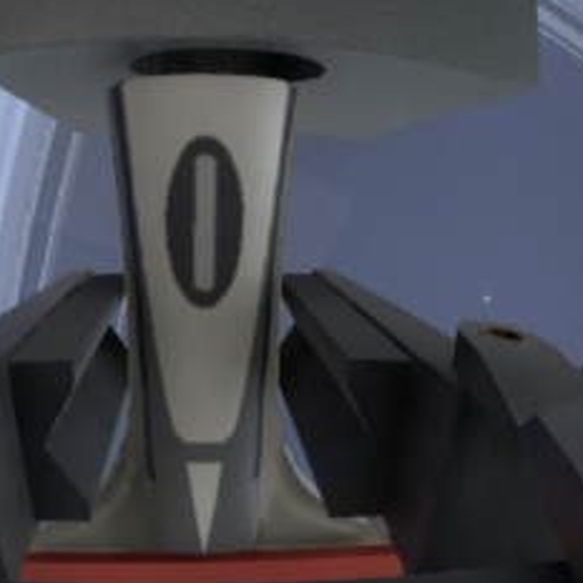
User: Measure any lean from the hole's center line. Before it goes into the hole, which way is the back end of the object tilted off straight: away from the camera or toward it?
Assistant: The back end is tilted 3° away from the camera.
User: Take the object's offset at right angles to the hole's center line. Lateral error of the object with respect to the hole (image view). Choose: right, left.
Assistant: Left
